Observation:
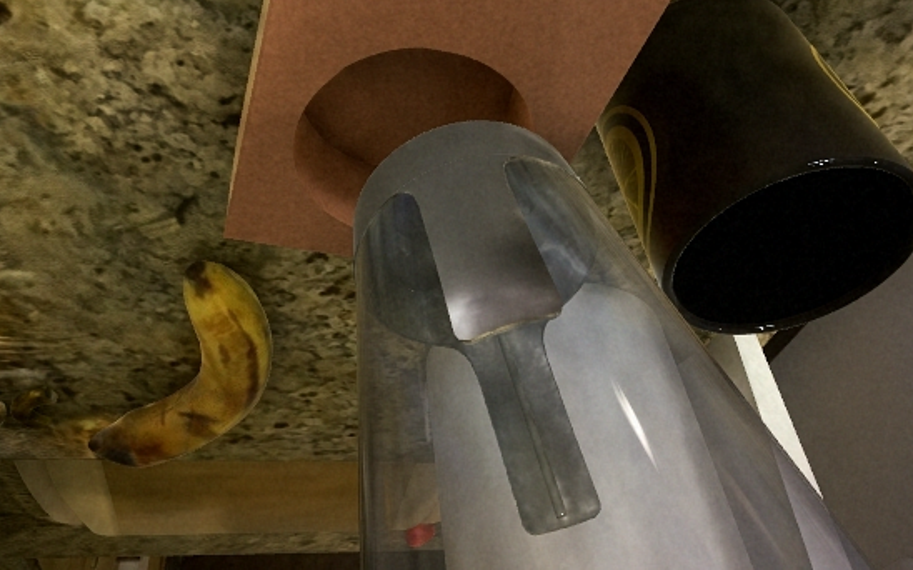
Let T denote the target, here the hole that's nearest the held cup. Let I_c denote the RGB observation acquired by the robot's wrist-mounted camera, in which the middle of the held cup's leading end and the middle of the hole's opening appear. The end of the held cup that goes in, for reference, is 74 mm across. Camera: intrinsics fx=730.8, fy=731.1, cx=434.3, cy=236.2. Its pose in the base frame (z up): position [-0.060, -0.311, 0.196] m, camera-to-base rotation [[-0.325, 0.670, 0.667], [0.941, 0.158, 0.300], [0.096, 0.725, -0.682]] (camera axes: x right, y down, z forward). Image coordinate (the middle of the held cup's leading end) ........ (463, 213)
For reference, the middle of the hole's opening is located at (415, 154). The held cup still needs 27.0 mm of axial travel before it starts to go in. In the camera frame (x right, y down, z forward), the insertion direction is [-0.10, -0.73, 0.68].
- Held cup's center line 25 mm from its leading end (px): (482, 267)
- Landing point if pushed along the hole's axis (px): (453, 156)
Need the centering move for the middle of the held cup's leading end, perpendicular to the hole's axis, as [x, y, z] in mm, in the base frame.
[2.4, -12.7, 0.0]
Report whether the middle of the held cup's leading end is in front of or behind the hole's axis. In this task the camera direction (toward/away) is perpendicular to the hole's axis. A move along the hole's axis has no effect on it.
Behind
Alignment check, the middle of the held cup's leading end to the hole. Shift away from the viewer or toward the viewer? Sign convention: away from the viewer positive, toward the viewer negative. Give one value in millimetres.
-3.3
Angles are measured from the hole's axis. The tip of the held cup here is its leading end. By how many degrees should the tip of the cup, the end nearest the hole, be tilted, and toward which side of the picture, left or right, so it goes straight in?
6° to the right
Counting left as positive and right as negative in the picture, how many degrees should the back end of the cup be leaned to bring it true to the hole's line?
6°
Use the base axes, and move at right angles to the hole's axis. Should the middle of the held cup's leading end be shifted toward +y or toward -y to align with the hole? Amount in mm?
12.7 mm -y
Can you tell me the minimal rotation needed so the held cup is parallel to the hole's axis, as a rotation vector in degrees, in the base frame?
[2, 8, 0]
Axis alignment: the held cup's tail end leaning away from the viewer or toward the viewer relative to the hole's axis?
Toward
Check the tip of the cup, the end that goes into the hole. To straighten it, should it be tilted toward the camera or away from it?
Toward the camera
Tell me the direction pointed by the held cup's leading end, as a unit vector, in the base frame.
[0.14, -0.04, -0.99]
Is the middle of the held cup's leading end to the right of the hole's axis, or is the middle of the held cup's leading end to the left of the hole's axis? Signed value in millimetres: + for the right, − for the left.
12.5
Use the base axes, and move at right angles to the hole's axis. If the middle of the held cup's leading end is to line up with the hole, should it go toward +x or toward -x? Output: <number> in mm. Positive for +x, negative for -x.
2.4
